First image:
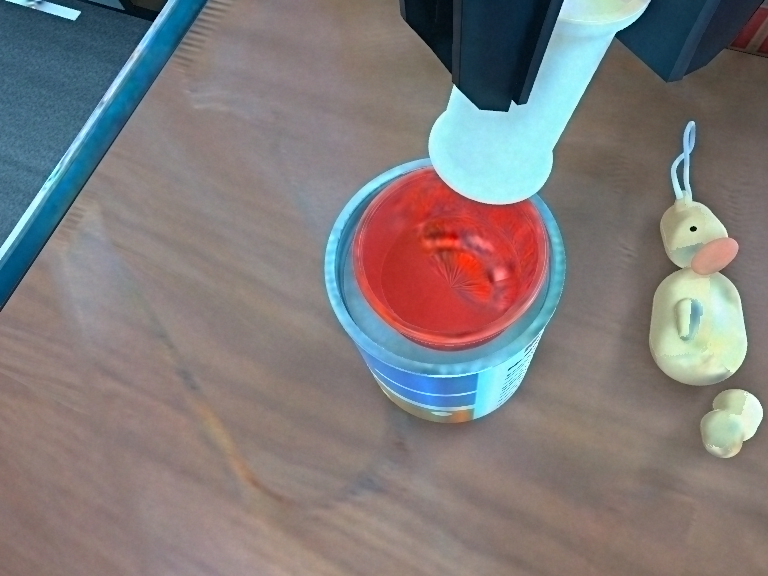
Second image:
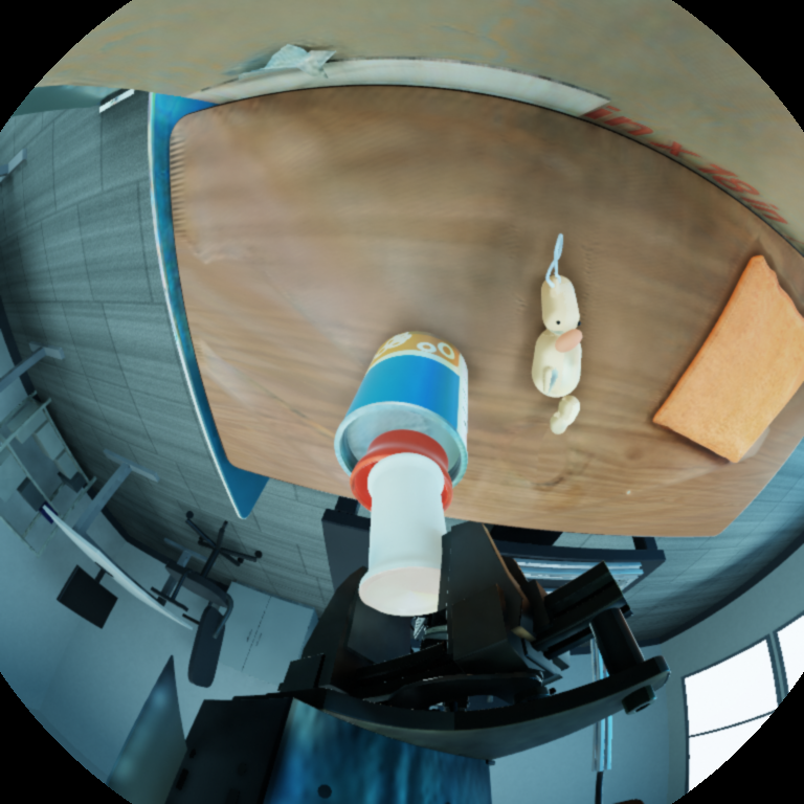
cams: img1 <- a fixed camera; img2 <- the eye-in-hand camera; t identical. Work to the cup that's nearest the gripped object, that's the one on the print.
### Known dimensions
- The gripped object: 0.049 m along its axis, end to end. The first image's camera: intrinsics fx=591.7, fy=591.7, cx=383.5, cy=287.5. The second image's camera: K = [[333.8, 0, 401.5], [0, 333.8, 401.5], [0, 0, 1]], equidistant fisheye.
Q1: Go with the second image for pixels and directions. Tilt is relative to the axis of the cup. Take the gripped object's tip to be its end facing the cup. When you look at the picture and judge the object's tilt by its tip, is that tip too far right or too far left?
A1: The tip is too far left.
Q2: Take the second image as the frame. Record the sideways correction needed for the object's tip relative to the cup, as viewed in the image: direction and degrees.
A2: Right, 10°
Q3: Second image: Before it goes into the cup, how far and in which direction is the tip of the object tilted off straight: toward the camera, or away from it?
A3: 9° away from the camera
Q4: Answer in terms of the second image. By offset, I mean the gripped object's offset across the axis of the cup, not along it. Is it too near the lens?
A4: Yes
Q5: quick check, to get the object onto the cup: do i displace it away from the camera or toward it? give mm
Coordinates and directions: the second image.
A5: away from the camera, 21.4 mm
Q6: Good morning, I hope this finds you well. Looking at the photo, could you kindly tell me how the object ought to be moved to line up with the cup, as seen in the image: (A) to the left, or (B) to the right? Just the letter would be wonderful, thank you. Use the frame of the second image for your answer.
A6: A
